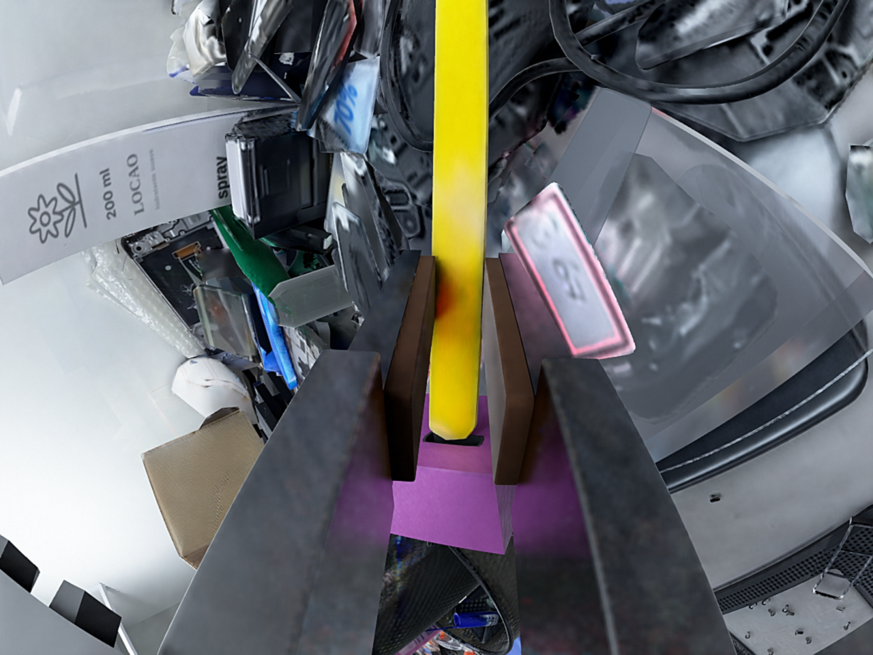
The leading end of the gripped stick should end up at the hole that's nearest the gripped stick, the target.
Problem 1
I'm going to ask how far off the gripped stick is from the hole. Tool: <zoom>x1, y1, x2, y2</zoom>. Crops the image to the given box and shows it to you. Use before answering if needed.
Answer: <zoom>360, 290, 540, 470</zoom>
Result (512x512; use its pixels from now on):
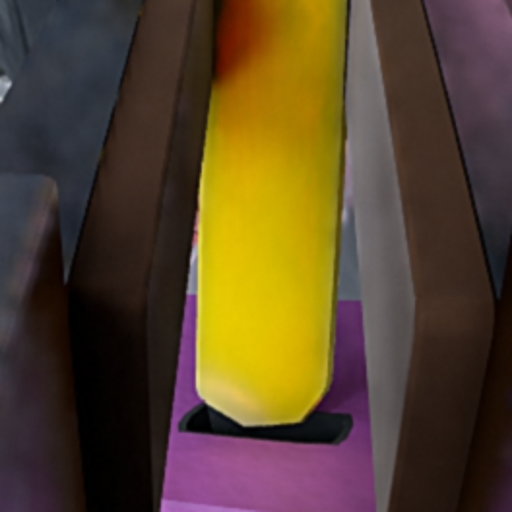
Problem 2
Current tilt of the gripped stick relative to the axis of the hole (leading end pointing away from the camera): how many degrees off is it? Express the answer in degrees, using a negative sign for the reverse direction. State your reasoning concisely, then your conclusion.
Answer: If it were straight, the gripped stick would be seen about 55° from end-on
It's seen about 50° from end-on
Its tail end leans 55 - 50 = 5° toward the camera, so its leading end points away from the camera
Answer: 5
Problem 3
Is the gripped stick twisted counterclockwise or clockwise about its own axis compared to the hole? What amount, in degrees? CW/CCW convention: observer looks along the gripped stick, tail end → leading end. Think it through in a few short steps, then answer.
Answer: Across its leading end, its midline runs from [215, 419] to [300, 433]
Matched to the hole, that would run from [217, 416] to [299, 437]
So it's rolled about 8° counterclockwise
Answer: counterclockwise, 8°
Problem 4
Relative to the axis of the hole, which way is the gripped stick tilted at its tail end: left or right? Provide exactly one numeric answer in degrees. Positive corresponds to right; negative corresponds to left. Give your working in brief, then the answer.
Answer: Leading end at [258, 426]
30 mm back along its center line: [267, 124]
If it were straight, that would be at [195, 118]
The difference has a component of 68.9 px right
At about 12.78 px/mm, that's 68.9 / 12.78 = 5.4 mm
Its tail end leans asin(5.4 / 30) = 10° that way, so its leading end points left
Answer: 10
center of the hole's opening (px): [264, 424]
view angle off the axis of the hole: 55°
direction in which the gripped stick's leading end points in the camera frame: [-0.01, 0.91, 0.40]
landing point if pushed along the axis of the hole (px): [257, 425]
